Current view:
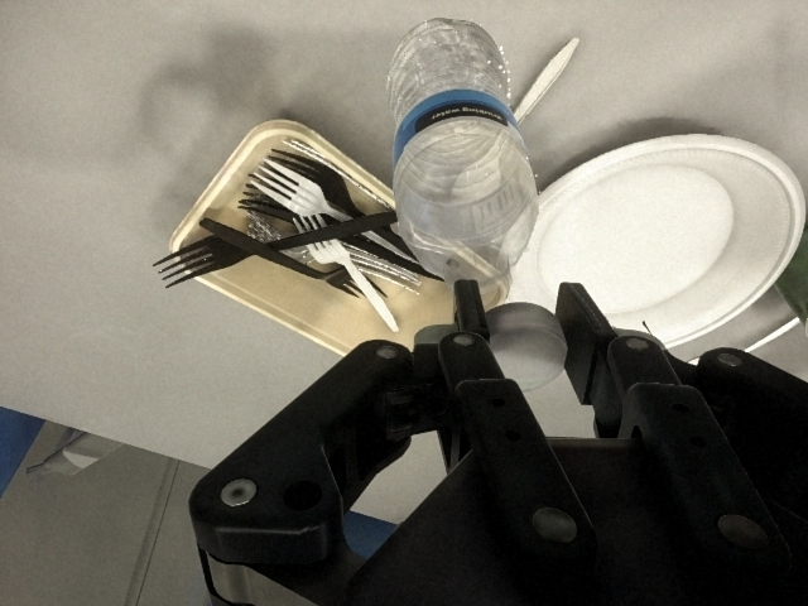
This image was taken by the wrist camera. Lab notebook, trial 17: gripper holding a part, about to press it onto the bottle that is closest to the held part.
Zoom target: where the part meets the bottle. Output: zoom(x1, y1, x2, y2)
zoom(420, 240, 620, 440)
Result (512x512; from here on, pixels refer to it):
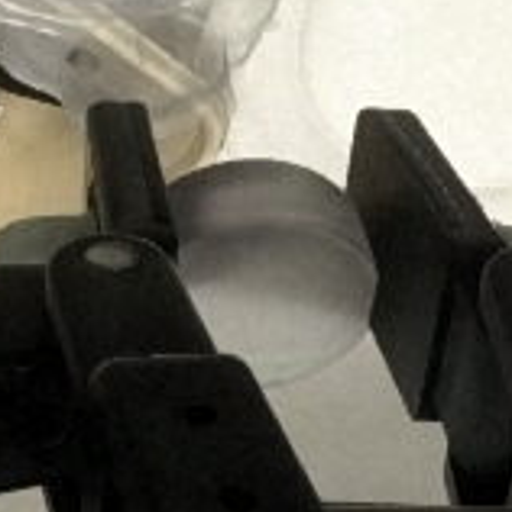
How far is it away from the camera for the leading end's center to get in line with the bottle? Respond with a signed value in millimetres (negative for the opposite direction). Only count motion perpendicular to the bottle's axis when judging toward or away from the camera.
2
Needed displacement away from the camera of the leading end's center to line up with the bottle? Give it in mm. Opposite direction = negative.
2
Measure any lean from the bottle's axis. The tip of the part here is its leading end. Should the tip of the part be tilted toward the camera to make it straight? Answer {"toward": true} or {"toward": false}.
{"toward": true}
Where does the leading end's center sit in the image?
[240, 244]
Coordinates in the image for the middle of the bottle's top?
[149, 122]
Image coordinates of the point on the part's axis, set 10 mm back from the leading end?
[253, 301]
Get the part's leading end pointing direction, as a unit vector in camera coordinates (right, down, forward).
[0.01, -0.64, 0.77]
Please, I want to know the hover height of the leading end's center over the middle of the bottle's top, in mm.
27 mm
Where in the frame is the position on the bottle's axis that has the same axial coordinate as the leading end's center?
[173, 267]
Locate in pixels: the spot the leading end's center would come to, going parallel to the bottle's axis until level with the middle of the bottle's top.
[209, 99]
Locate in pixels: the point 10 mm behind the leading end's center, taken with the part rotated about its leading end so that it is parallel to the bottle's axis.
[253, 307]
